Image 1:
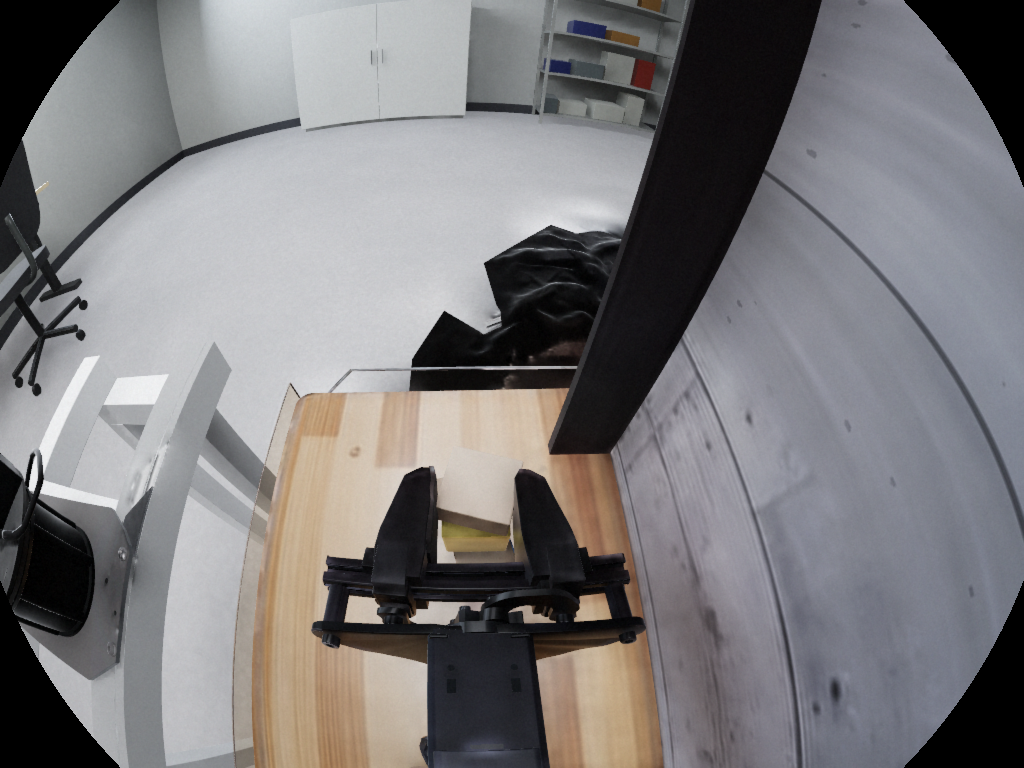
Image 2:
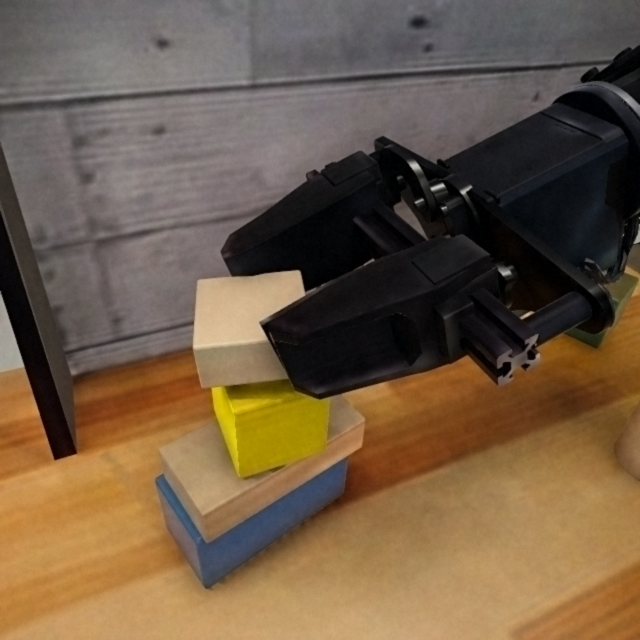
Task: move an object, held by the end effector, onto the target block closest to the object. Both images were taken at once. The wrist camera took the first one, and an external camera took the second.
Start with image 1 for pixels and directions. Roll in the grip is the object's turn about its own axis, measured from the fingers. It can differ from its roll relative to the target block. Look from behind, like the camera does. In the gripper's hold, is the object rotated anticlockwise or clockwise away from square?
It's rotated clockwise by 14 degrees.

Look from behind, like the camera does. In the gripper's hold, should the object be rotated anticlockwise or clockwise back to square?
It should be rotated anticlockwise by 14 degrees.

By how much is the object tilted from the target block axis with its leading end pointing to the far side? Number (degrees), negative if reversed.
-3

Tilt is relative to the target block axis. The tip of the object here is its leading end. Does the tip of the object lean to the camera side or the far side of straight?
It leans to the camera side, by 3°.

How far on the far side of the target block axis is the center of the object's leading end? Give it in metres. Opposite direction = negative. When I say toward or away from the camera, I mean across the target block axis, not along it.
0.0022

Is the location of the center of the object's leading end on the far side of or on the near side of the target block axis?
far side

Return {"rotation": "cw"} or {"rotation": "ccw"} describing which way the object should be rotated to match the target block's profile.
{"rotation": "ccw"}

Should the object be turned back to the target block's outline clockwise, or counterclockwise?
counterclockwise
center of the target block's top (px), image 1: (475, 506)
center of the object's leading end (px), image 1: (479, 497)
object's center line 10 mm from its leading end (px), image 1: (480, 487)
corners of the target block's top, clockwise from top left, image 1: (442, 477), (507, 477), (511, 536), (440, 537)
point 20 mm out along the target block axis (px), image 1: (475, 489)
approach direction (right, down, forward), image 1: [-0.08, 0.62, 0.78]
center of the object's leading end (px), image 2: (256, 345)
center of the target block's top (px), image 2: (266, 362)
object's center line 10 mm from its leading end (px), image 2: (252, 317)
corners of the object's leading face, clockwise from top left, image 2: (204, 318), (302, 308), (315, 377), (201, 390)
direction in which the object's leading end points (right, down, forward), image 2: [0.02, 0.79, 0.62]
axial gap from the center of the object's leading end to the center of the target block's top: 0.0055 m
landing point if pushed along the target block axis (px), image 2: (257, 360)
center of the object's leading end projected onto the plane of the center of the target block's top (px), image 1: (479, 502)

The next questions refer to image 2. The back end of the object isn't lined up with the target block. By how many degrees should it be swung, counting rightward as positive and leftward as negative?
+3°

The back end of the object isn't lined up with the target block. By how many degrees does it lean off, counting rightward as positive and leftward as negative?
-3°

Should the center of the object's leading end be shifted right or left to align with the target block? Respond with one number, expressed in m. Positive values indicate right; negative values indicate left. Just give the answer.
0.0026

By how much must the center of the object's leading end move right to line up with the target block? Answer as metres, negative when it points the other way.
0.0026
